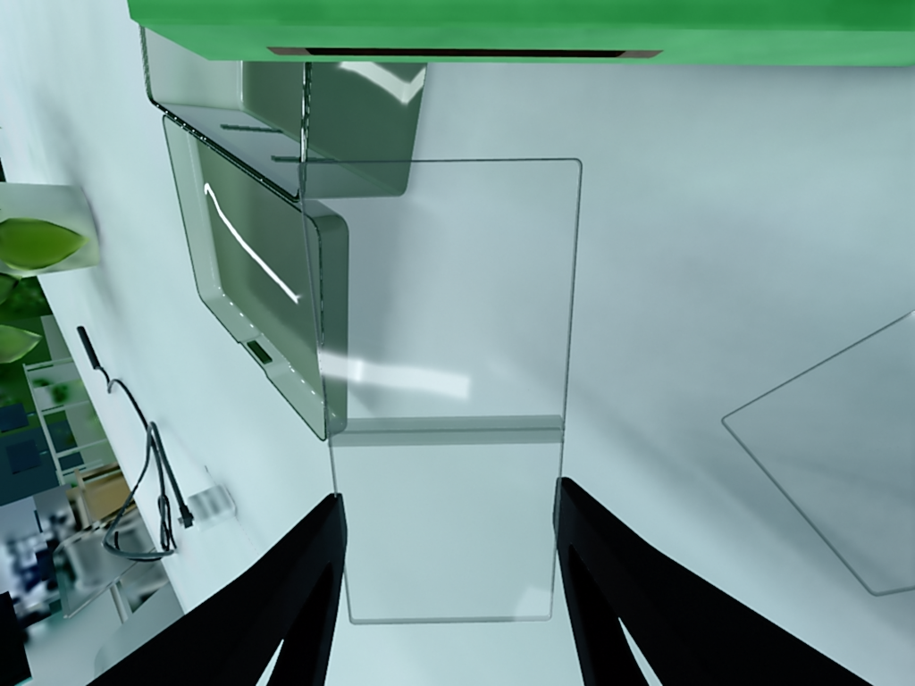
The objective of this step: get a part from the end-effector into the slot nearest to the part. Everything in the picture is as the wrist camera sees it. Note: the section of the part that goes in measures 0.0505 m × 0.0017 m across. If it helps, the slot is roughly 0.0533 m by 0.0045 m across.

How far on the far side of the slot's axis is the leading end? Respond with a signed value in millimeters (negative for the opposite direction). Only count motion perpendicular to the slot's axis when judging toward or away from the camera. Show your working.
Leading end at (439, 159), slot at (466, 52)
Gap along the axis ≈ 17.0 mm
Pushed straight in, it lands at (438, 49)
Its miss has a component of 3.7 px to the near side
Scale that way ≈ 1.61 px/mm
Offset = 3.7 / 1.61 = 2.3 mm
Answer: -2.3
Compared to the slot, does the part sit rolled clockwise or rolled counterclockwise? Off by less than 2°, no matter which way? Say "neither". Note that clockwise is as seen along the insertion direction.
neither
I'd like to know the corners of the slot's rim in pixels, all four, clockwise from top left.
(305, 47), (626, 50), (617, 57), (312, 55)
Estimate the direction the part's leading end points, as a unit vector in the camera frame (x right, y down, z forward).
[-0.01, -0.95, -0.32]
